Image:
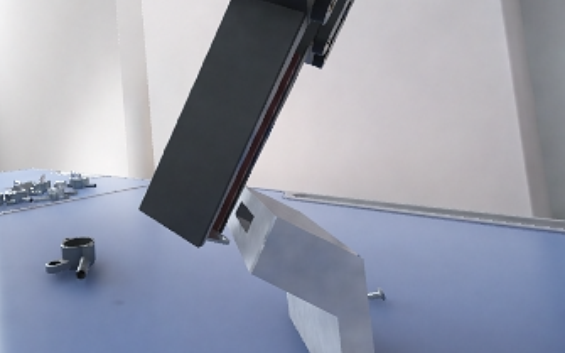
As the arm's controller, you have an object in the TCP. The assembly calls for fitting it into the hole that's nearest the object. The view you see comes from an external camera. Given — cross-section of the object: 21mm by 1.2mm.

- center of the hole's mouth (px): [243, 215]
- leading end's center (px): [229, 242]
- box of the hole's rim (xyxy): [234, 200, 254, 234]
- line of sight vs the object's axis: 75°
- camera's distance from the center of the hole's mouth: 14.5 cm
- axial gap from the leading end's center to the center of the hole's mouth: 1.9 mm
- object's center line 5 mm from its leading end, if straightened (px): [216, 235]
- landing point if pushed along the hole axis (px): [234, 244]
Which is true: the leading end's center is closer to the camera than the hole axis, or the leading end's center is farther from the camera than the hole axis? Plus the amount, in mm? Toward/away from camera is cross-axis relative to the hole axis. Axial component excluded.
Hard to tell from this view: somewhere between 10.0 mm closer and 0.0 mm. A closer look or another angle would help.
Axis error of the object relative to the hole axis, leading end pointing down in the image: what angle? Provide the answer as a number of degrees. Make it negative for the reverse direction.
-1
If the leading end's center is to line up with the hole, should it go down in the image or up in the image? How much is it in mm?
up, 10.3 mm
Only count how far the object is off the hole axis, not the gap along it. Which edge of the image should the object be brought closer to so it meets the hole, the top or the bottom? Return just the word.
top
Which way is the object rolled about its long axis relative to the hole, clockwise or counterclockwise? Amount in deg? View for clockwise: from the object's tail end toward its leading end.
clockwise, 2°
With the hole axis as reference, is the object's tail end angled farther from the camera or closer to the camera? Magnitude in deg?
closer, 1°
